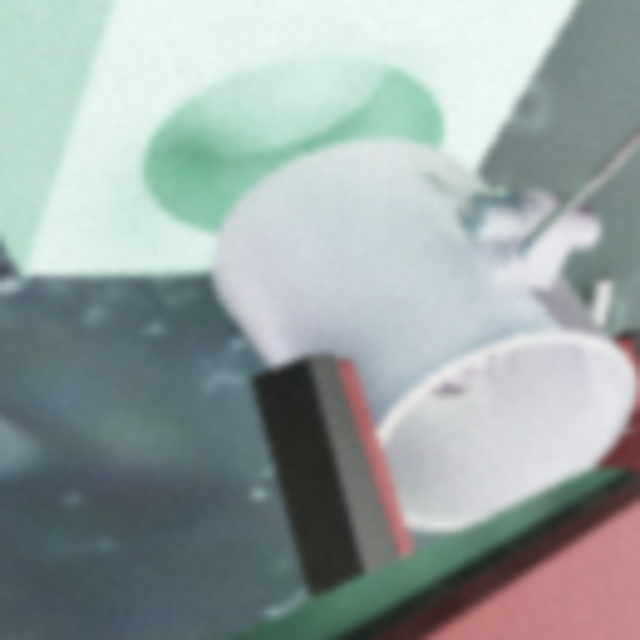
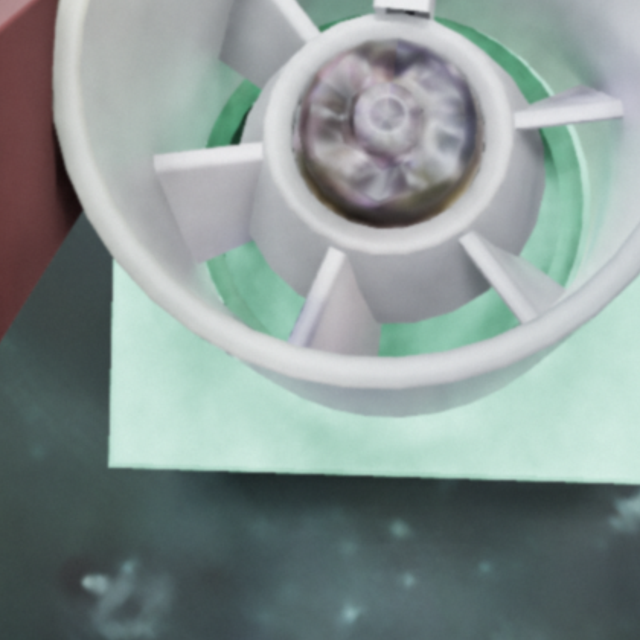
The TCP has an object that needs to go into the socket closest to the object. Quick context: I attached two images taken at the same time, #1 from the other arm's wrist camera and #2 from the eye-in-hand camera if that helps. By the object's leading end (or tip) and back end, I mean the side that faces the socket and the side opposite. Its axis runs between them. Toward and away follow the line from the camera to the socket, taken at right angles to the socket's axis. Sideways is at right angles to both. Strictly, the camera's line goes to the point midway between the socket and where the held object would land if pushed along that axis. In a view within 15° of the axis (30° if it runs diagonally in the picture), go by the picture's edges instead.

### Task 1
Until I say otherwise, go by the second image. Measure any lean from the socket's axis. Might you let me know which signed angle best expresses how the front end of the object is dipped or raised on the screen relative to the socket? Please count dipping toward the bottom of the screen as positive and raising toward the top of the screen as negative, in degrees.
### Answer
+11°
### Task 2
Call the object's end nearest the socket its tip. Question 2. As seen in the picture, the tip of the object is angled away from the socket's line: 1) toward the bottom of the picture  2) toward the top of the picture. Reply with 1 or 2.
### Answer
1
